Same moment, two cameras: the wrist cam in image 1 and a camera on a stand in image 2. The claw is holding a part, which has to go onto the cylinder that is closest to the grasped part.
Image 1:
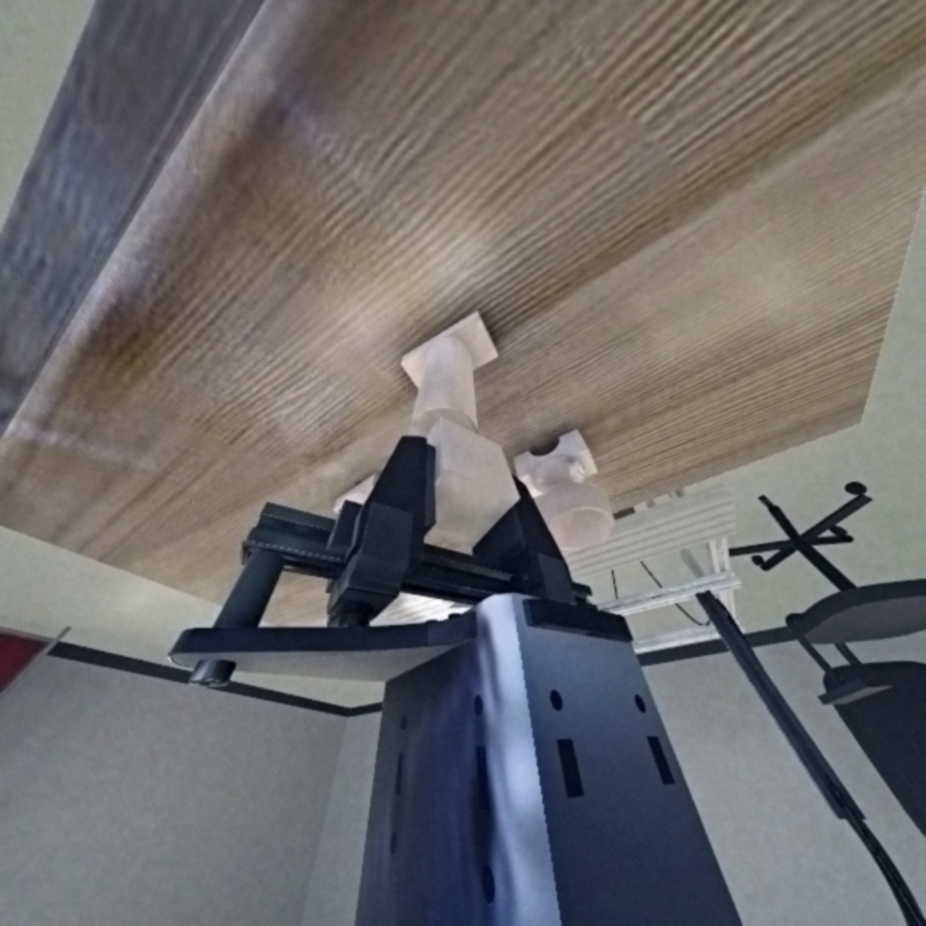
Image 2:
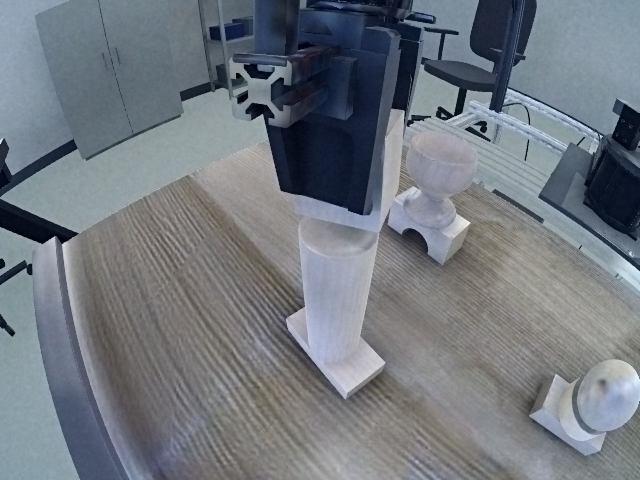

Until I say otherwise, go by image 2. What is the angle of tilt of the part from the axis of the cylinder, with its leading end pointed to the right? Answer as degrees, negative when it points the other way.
3
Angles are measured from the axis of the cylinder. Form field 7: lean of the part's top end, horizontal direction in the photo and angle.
Left, 3°
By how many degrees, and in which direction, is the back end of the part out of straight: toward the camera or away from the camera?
5°, away from the camera
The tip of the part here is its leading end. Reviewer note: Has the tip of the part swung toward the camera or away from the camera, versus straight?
The tip has swung 5° toward the camera.
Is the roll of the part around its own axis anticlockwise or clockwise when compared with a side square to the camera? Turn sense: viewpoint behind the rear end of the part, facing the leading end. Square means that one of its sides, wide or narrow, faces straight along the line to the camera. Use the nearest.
clockwise
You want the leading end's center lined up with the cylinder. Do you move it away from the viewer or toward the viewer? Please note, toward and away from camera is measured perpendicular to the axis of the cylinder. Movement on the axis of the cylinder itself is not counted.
toward
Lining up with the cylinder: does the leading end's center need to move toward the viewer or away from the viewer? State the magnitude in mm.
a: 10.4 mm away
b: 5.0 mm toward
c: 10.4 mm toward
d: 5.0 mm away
b
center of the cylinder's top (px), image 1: (443,437)
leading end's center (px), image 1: (452,457)
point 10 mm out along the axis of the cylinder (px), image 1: (442,451)
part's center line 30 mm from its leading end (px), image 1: (459,511)
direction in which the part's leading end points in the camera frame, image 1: [-0.11, -0.62, 0.78]
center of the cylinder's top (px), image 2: (338,226)
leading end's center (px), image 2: (350,200)
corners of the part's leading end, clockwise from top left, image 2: (327,175), (399,188), (378,233), (294,214)
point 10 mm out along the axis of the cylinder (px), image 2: (339,205)
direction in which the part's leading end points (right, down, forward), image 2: [0.05, 0.76, 0.65]
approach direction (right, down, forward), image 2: [0.01, 0.70, 0.72]
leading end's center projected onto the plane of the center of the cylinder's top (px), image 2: (349,218)
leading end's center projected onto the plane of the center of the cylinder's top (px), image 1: (453,445)
